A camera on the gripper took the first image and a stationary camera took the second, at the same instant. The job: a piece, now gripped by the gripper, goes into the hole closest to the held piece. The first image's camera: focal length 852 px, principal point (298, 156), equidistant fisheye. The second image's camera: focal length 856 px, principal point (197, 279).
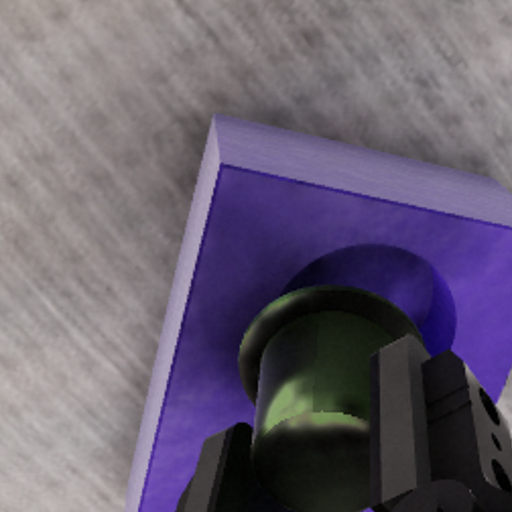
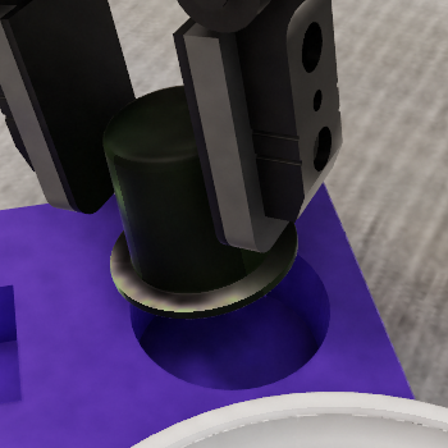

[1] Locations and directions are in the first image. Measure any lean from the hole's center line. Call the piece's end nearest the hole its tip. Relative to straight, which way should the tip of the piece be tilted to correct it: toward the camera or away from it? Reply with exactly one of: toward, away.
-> away
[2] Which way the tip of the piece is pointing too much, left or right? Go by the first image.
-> It points too much to the right.
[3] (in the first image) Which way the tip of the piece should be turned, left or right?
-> It should be turned to the left.
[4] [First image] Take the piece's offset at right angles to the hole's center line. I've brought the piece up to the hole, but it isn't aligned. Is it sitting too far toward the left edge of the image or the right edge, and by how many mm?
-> The left edge, 7.4 mm
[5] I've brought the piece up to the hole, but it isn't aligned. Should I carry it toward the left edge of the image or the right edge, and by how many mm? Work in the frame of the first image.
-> The right edge, 7.4 mm
